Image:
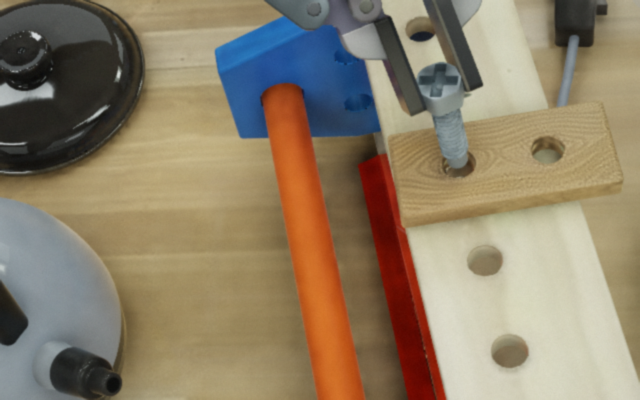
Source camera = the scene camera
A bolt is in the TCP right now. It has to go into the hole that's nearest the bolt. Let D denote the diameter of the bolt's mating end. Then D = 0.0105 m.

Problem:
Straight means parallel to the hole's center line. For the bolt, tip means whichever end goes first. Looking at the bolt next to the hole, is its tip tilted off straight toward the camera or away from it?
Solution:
Its tip is tilted off toward the camera.

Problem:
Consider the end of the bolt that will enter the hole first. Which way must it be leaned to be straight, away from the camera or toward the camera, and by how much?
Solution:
Away from the camera, 2°

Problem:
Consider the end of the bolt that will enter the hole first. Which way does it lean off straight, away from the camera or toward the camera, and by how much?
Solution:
Toward the camera, 2°

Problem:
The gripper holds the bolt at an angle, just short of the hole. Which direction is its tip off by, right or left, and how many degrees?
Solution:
Right, 5 degrees
